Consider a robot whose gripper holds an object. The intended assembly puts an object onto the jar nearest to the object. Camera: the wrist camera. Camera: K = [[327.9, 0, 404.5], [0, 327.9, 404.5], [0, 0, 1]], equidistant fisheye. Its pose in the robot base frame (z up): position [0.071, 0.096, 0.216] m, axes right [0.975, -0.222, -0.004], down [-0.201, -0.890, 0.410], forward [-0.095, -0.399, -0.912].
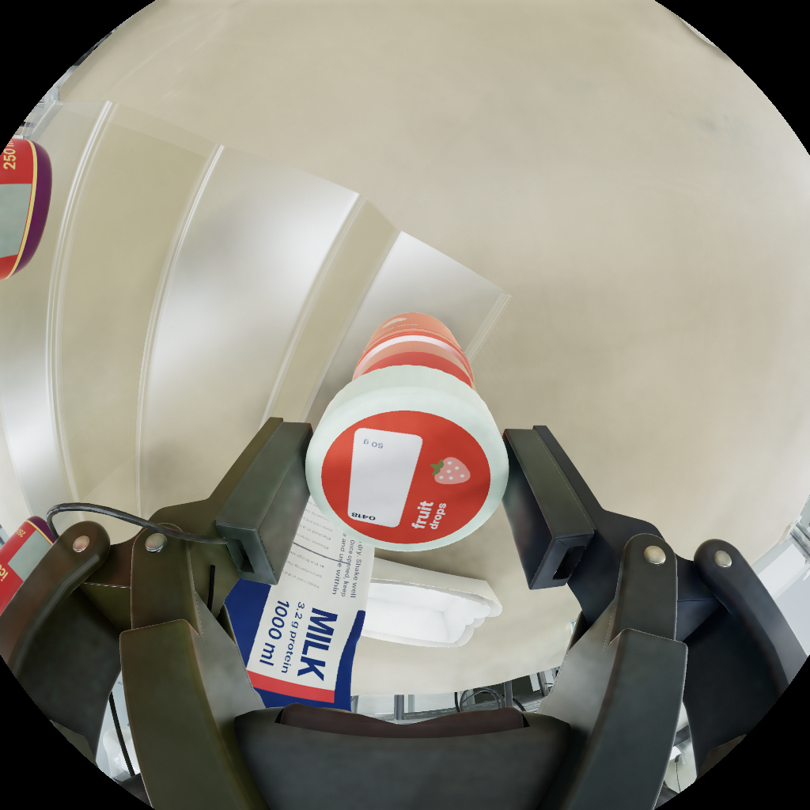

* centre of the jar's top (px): (414, 417)
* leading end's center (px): (407, 451)
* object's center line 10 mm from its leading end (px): (406, 470)
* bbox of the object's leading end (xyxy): [318, 364, 496, 516]
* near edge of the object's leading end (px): (404, 364)
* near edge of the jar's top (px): (412, 351)
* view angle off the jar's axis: 26 degrees
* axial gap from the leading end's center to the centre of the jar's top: 18.1 mm
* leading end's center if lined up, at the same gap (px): (415, 444)
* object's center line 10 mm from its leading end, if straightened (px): (407, 470)
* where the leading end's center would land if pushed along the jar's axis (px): (407, 424)
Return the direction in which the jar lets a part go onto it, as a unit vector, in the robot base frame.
[0.00, 0.00, -1.00]
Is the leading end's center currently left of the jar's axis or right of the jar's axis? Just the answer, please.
left
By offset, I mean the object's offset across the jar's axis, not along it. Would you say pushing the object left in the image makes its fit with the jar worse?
Yes
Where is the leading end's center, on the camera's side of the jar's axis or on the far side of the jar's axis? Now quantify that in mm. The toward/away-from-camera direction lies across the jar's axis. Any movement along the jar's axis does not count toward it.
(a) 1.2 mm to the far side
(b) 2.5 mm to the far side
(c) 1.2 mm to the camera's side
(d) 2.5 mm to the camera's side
b
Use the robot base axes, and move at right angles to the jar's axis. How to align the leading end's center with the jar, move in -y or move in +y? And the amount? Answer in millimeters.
2.0 mm +y
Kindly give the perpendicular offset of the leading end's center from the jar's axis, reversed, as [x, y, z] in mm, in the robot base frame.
[2.9, 2.0, 0.0]
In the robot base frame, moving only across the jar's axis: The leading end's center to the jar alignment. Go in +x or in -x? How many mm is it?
2.9 mm +x
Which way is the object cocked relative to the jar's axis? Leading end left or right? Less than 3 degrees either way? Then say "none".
none
